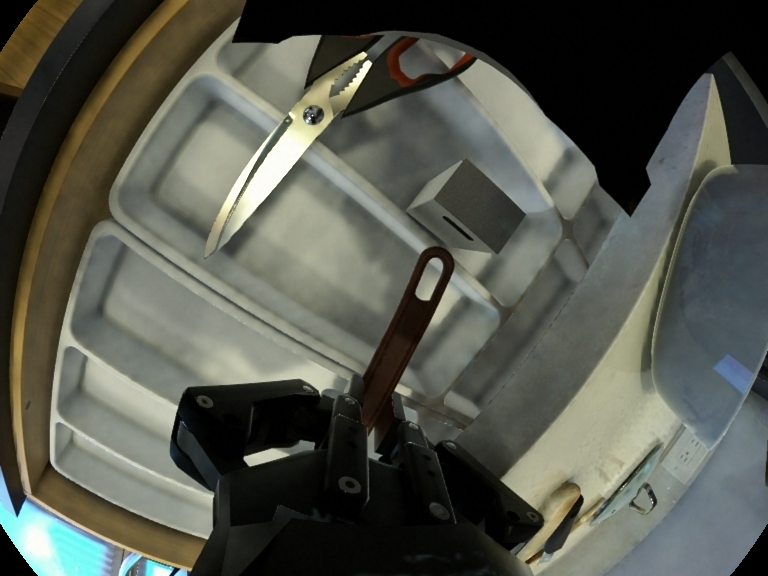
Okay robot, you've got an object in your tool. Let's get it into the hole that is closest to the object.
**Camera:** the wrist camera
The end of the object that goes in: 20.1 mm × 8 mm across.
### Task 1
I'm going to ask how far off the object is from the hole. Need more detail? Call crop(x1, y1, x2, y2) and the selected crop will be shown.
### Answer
crop(360, 150, 560, 350)
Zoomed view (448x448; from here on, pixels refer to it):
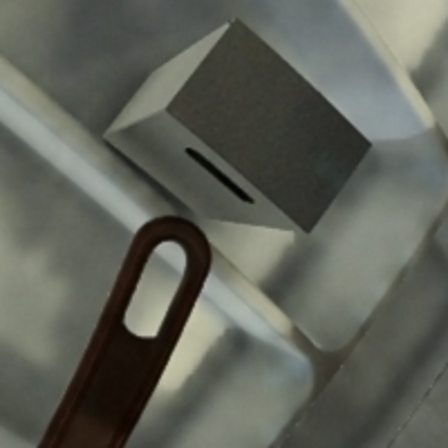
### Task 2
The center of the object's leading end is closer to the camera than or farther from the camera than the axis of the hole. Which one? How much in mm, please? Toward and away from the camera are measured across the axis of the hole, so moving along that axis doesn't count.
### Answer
Hard to tell from this view: probably between 8.0 mm closer and 3.0 mm farther. A closer look or another angle would help.
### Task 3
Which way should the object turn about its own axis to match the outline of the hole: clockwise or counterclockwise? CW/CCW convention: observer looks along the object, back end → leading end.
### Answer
Clockwise
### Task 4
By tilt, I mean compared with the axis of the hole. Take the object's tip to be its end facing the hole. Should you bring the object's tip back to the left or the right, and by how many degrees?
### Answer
The right, 13°
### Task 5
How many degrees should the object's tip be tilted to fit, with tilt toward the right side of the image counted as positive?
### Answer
13°
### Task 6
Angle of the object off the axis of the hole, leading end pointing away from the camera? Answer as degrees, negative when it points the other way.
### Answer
0
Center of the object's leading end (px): (187, 219)
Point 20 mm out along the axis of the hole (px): (171, 240)
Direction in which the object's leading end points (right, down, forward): [0.42, -0.91, -0.05]
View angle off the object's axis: 82°
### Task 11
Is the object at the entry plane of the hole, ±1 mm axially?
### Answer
No
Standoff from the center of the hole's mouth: 14.2 mm
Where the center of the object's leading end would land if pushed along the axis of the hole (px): (222, 172)
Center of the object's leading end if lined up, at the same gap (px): (185, 221)
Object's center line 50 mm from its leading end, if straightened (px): (58, 386)
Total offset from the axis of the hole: 4.9 mm
